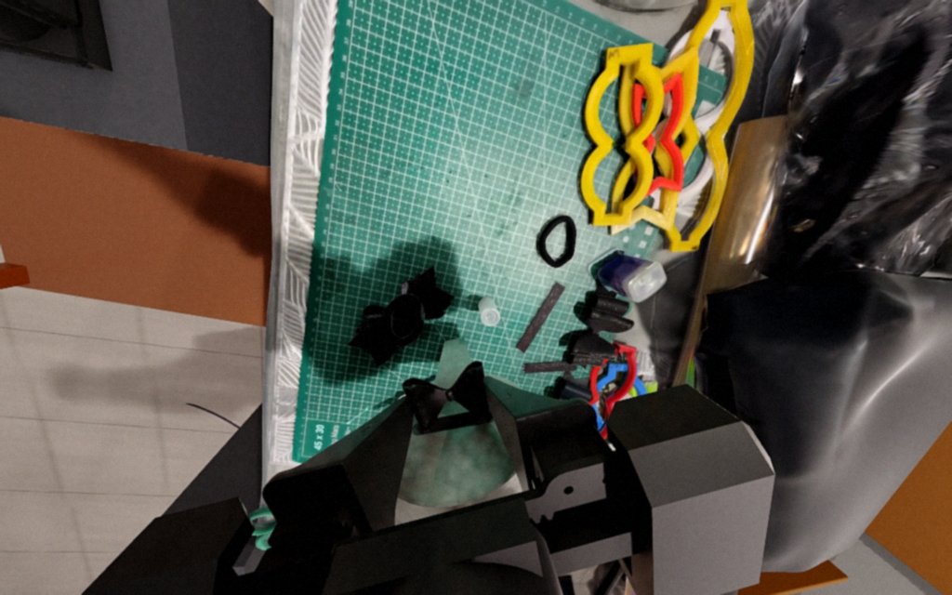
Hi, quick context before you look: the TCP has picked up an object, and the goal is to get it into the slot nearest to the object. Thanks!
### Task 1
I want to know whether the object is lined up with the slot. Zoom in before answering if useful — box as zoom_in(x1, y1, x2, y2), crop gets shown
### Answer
zoom_in(390, 340, 530, 480)
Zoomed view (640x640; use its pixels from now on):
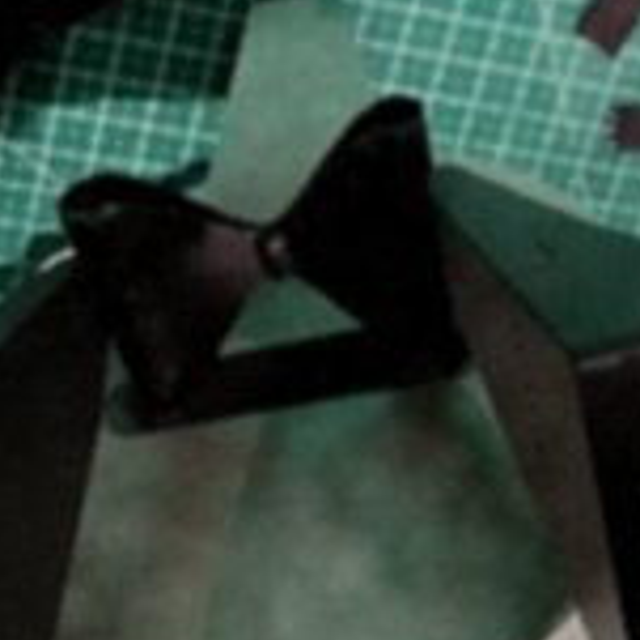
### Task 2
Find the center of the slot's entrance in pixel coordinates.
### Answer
(301, 372)
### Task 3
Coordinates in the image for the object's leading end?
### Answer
(298, 364)
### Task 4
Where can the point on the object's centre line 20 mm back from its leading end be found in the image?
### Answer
(265, 241)
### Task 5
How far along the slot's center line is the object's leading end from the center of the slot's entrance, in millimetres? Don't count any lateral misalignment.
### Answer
1.5 mm
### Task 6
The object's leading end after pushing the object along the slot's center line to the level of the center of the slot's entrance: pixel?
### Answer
(301, 372)
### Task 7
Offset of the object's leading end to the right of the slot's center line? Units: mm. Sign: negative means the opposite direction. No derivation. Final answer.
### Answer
0.0
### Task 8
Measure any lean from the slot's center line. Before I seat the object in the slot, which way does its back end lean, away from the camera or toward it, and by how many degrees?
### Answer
Away from the camera, by 2.9 degrees.
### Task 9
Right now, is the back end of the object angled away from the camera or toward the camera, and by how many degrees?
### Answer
Away from the camera, 2.9 degrees
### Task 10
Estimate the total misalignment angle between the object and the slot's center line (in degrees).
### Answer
3.1
